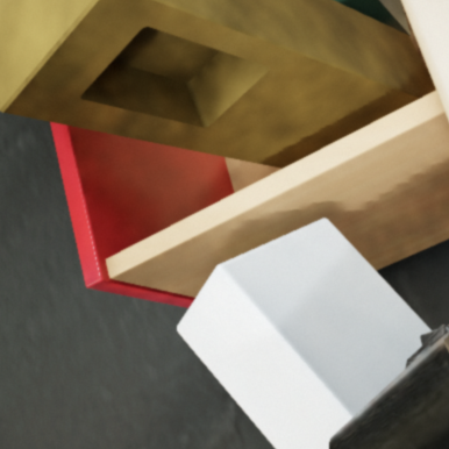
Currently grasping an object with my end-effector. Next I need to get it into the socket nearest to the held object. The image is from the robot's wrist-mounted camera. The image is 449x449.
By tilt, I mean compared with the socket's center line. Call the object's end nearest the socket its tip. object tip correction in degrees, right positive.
19
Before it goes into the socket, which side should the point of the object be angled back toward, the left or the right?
It should be angled back toward the right.
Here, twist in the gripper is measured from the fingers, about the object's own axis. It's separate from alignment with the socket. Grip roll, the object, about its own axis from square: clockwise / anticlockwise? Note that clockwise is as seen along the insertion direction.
Anticlockwise
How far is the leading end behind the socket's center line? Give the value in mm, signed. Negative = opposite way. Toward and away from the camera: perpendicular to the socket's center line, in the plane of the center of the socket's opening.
4
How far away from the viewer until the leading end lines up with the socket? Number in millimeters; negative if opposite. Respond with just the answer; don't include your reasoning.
-4
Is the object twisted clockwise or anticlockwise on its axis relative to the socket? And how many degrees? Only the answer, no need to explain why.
Anticlockwise, 11 degrees
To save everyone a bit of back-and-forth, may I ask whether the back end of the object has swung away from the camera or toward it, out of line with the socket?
Away
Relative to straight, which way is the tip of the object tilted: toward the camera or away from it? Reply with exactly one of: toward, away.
toward
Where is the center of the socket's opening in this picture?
(179, 82)
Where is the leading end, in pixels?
(252, 270)
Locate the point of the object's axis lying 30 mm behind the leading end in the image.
(346, 376)
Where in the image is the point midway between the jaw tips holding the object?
(390, 398)
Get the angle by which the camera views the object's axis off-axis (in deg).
75 degrees
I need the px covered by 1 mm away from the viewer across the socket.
2.5
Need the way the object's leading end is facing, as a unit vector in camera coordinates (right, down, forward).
[-0.65, -0.72, 0.24]
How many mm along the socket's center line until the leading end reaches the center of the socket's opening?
47 mm
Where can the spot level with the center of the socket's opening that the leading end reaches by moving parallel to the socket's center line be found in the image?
(180, 92)
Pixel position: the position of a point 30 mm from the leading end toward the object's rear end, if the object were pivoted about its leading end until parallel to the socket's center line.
(305, 399)
